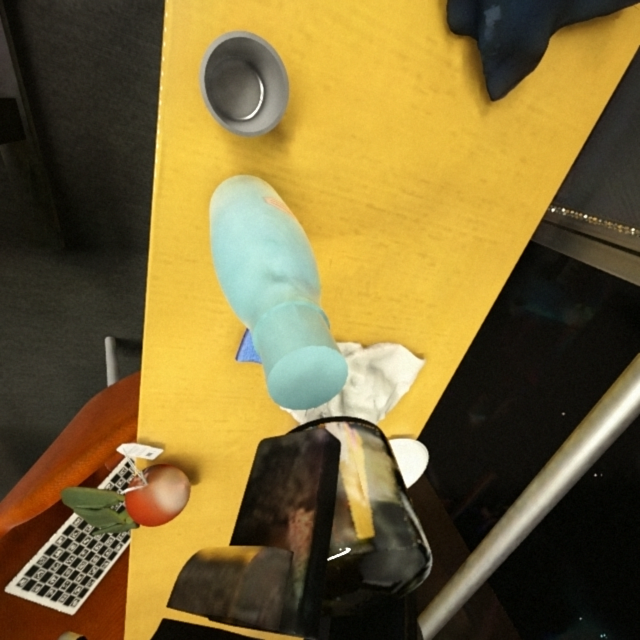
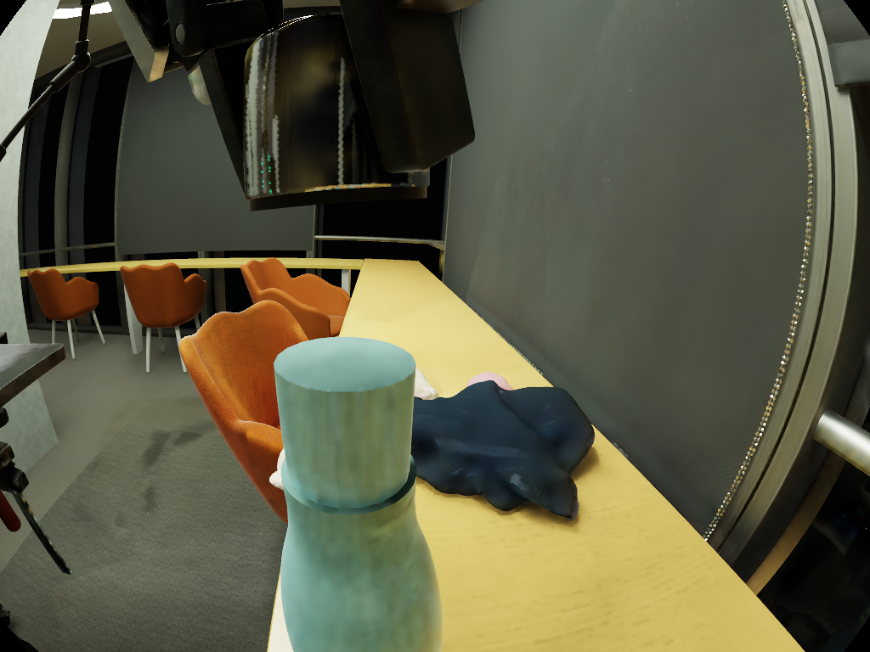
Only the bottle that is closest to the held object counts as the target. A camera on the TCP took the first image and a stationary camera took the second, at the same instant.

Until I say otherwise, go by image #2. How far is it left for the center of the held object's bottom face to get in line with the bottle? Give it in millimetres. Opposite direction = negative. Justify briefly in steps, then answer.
Leading end at (337, 202), bottle at (345, 358)
Gap along the axis ≈ 33.8 mm
Pushed straight on, it lands at (335, 359)
Its miss has a component of 10.0 px left
Scale that way ≈ 4.44 px/mm
Offset = 10.0 / 4.44 = 2.3 mm
So: -2.3
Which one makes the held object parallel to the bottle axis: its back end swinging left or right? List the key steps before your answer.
Leading end at (337, 202)
30 mm back along its center line: (336, 63)
If it were straight, that would be at (351, 68)
The difference has a component of 14.5 px left
At about 4.8 px/mm, that's 14.5 / 4.8 = 3.0 mm
Its back end leans asin(3.0 / 30) = 6° that way, so its leading end points right
So: Right
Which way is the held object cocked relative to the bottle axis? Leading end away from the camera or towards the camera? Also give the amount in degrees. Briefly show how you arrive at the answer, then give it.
Leading end at (337, 202)
30 mm back along its center line: (336, 63)
If it were straight, that would be at (351, 68)
The difference has a component of 4.9 px towards the camera
At about 1.87 px/mm, that's 4.9 / 1.87 = 2.6 mm
Its back end leans asin(2.6 / 30) = 5° that way, so its leading end points away from the camera
So: Away, 5°
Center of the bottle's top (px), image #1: (309, 380)
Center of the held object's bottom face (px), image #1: (328, 455)
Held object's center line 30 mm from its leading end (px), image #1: (351, 570)
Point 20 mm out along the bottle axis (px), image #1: (323, 419)
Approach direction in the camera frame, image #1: [-0.27, -0.51, 0.82]
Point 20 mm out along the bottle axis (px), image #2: (345, 269)
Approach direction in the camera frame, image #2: [-0.07, 0.96, 0.27]
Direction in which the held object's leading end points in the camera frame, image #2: [0.00, 0.93, 0.37]
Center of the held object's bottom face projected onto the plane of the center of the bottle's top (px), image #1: (303, 382)
